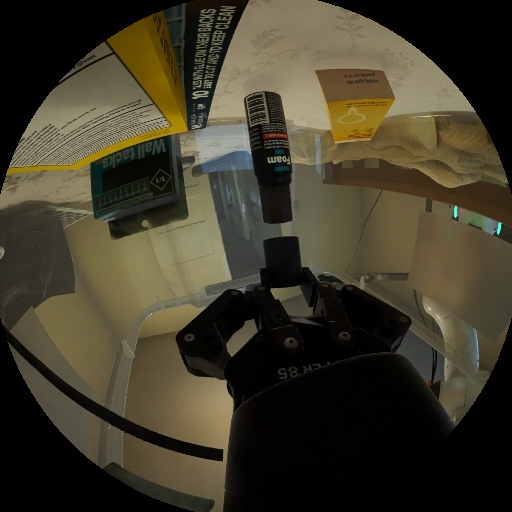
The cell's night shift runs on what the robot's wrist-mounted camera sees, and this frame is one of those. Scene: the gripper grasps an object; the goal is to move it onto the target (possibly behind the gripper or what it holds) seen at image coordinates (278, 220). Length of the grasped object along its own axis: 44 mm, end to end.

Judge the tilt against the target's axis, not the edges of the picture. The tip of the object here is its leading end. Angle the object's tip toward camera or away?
toward

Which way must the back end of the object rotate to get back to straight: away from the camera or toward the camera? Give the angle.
Away from the camera, 27.6°

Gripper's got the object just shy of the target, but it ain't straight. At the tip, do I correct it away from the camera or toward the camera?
Toward
